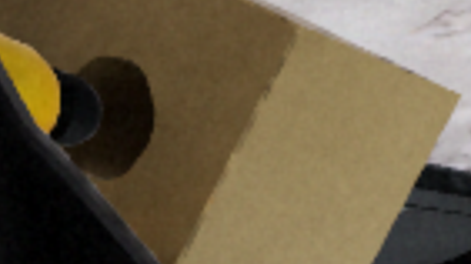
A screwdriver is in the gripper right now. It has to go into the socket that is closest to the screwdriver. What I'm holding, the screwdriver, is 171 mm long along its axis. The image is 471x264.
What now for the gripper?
Swing the screwdriver's rear end 2° toward the top of the picture, pivoting on its leading end. Move the screwdriver 7.3 mm away from the viewer. Then guide it straight in.
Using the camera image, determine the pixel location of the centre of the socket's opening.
(104, 116)
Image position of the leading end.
(83, 113)
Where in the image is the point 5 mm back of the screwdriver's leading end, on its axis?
(63, 109)
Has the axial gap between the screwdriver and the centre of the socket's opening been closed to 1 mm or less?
No
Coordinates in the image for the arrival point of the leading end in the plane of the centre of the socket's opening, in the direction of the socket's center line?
(134, 127)
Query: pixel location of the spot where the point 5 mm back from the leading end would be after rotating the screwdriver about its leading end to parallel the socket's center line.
(63, 107)
